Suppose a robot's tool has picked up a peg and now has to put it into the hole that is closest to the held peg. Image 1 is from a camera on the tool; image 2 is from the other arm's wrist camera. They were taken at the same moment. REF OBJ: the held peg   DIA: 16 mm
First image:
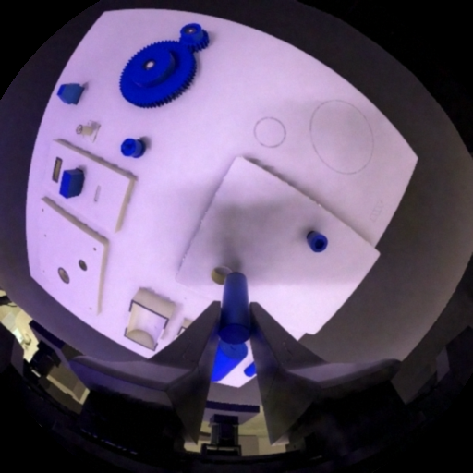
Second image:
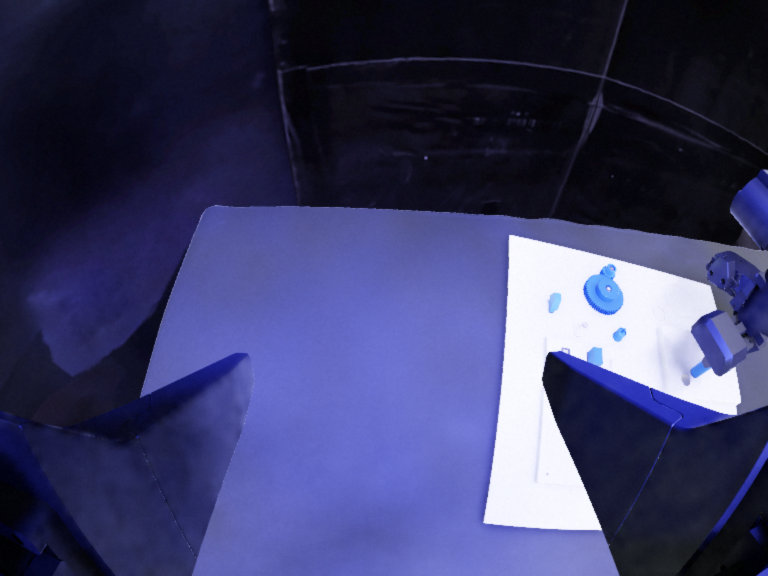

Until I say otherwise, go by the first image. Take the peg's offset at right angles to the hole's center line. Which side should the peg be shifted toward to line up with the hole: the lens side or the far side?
the far side
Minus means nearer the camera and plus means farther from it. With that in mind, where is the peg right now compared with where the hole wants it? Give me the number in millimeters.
-2.7 mm
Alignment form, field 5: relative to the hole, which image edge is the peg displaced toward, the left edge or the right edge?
Right edge
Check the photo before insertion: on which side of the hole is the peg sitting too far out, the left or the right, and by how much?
The right, 10.3 mm
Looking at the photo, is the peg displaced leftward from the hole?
No
